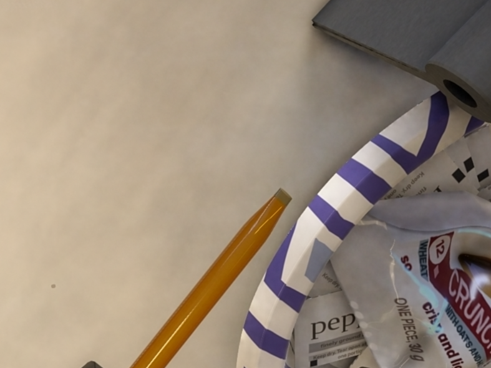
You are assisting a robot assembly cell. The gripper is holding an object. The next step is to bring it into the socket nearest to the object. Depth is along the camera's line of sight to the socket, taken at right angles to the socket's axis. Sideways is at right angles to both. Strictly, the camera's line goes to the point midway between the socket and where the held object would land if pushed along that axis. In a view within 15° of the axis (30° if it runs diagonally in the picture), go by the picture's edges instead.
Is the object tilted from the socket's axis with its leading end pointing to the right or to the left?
left

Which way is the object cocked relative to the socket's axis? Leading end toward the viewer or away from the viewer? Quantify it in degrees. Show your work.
If it were straight, the object would be seen about 89° from end-on
It's seen about 78° from end-on
Its back end leans 89 - 78 = 11° toward the viewer, so its leading end points away from the viewer
=> away, 11 degrees

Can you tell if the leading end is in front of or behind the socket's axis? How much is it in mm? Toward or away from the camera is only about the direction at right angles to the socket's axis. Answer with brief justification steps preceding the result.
Leading end at (286, 193), socket at (459, 93)
Gap along the axis ≈ 34.6 mm
Pushed straight in, it lands at (417, 59)
Its miss has a component of 1.3 px away from the viewer
Scale that way ≈ 1.43 px/mm
Offset = 1.3 / 1.43 = 0.9 mm
=> behind, 0.9 mm

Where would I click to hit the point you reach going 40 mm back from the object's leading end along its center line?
(161, 349)

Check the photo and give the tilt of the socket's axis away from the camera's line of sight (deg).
76 degrees

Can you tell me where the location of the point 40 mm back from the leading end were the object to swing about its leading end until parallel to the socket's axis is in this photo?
(150, 331)

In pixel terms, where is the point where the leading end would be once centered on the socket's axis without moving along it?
(323, 227)
